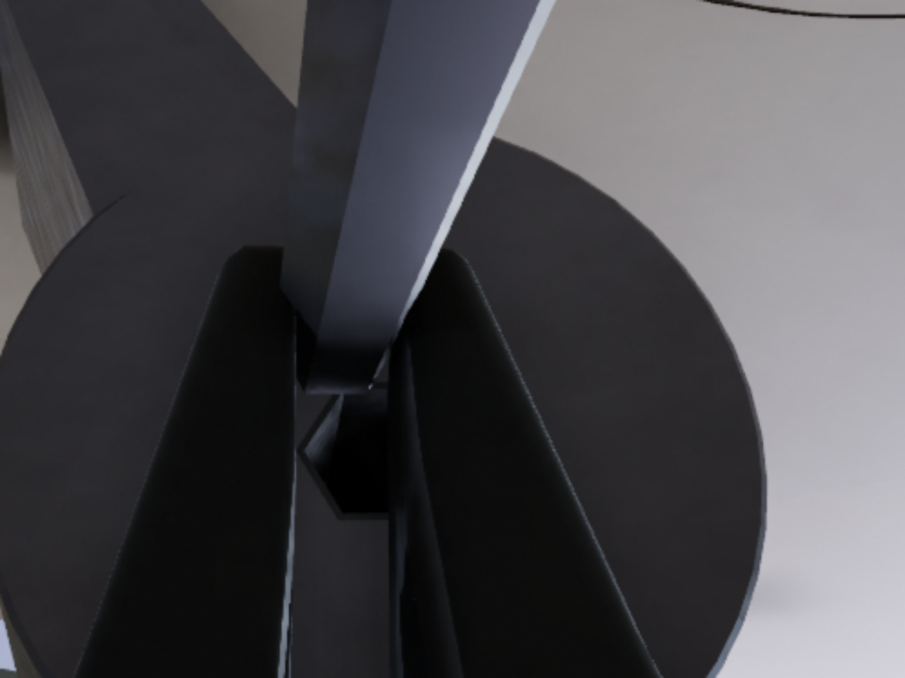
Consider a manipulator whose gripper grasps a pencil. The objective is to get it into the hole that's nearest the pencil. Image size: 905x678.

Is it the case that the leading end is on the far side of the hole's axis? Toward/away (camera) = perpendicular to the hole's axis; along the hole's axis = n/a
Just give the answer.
no

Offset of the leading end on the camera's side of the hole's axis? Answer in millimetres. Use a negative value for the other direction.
5.6

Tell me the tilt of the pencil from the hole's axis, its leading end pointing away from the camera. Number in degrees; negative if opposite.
16

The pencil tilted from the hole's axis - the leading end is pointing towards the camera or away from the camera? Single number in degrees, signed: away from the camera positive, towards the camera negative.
16
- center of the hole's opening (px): (383, 449)
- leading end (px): (335, 342)
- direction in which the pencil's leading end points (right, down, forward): [-0.11, 0.20, 0.97]
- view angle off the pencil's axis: 9°

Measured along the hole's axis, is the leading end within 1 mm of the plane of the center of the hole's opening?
no
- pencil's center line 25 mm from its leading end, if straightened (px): (373, 118)
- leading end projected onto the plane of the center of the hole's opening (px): (307, 510)
